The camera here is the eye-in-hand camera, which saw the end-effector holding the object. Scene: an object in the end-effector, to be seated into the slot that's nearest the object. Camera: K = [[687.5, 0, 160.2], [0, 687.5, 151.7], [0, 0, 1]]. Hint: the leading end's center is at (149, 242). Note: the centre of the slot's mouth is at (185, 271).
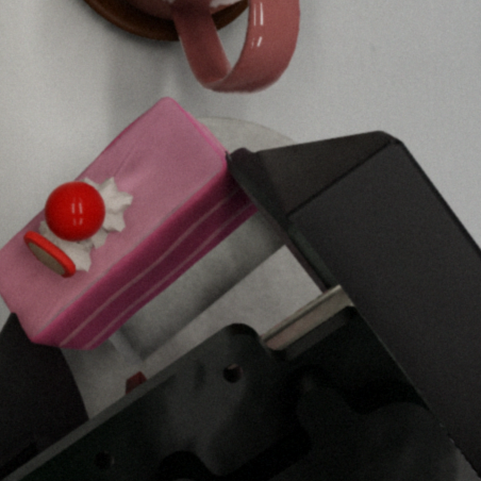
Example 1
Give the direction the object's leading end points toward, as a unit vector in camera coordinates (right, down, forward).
[0.38, 0.25, 0.89]

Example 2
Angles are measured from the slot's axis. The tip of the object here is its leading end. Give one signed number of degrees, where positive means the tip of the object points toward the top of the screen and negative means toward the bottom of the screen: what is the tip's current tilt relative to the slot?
8.6

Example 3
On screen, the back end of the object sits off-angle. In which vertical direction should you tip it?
Up

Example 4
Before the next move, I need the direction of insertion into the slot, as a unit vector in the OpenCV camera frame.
[0.32, 0.40, 0.86]

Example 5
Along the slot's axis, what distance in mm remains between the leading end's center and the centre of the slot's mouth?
42 mm

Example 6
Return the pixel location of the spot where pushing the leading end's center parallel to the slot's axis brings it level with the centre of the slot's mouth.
(191, 278)

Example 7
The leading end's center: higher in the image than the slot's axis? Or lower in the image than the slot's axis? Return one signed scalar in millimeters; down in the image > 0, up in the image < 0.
3

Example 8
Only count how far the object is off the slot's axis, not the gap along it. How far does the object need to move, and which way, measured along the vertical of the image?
3 mm toward the top

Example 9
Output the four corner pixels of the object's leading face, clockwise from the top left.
(44, 283), (209, 130), (270, 199), (93, 359)

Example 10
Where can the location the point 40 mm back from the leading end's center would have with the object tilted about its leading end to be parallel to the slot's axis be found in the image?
(93, 193)

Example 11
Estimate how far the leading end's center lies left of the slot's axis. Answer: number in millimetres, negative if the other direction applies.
-2

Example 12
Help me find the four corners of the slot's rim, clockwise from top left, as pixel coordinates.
(85, 305), (234, 175), (293, 236), (133, 376)

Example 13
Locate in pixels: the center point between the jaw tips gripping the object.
(156, 267)

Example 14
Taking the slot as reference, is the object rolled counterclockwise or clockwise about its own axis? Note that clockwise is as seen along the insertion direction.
Clockwise

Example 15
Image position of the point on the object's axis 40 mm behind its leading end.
(81, 220)
